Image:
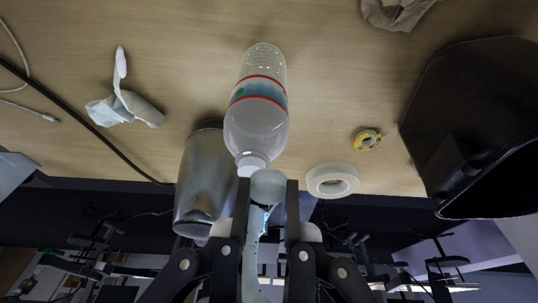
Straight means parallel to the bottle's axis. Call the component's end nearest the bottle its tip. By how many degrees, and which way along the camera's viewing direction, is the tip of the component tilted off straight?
7.9° away from the camera
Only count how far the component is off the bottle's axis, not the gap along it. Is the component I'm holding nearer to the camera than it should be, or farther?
It's nearer than it should be.
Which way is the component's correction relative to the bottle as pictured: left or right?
Left
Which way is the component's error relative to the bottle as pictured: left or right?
Right
